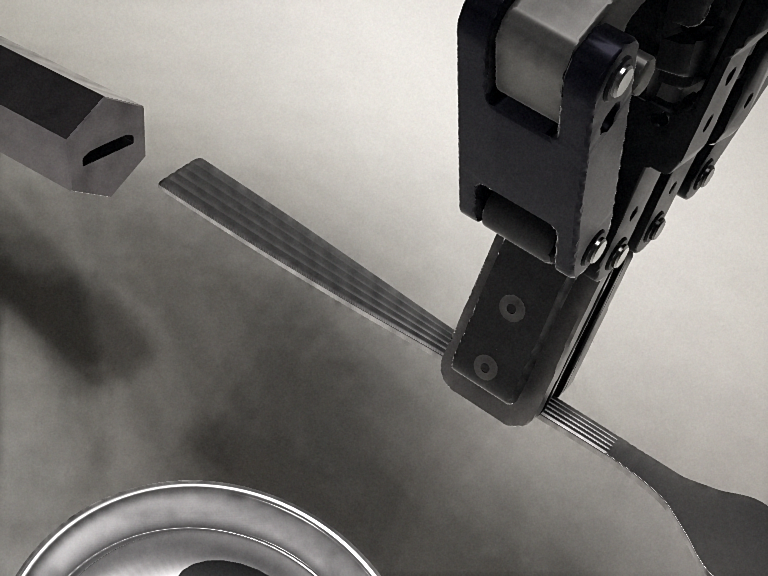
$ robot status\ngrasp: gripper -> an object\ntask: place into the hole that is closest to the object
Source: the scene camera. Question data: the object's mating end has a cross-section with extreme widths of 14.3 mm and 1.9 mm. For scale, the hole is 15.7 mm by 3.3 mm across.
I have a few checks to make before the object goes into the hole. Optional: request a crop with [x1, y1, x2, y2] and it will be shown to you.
[20, 0, 440, 420]
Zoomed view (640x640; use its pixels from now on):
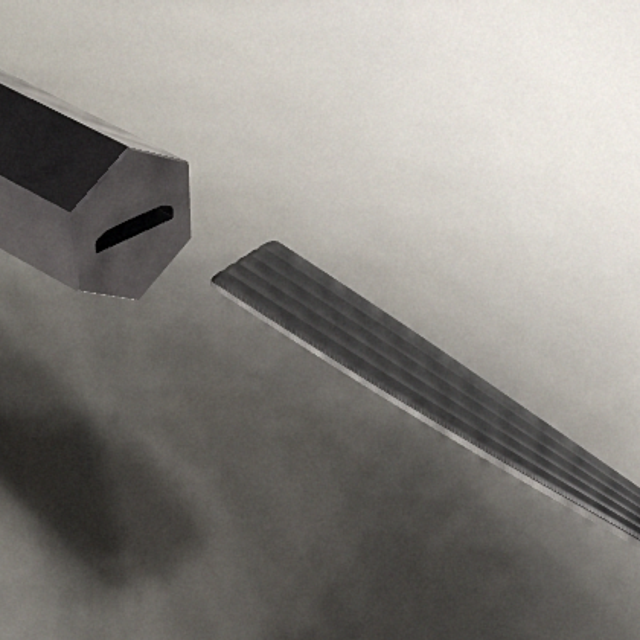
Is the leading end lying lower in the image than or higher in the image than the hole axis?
Higher
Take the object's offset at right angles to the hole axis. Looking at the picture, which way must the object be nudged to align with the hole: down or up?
Down
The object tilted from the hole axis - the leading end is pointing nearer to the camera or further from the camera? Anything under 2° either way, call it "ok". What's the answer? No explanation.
Nearer
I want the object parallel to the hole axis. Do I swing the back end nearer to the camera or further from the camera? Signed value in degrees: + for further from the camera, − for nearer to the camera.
-10.4
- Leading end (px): (240, 259)
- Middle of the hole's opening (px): (134, 226)
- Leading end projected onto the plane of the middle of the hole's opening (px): (141, 208)
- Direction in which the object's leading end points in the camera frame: [-0.79, -0.52, 0.32]
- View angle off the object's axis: 61.8°
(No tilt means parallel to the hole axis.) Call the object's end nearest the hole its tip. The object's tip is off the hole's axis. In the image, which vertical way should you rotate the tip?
Down
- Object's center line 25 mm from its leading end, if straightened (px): (364, 323)
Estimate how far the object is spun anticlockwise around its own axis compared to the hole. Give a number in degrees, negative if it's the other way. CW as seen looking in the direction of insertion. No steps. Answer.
2.7
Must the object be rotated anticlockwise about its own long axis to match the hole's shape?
No
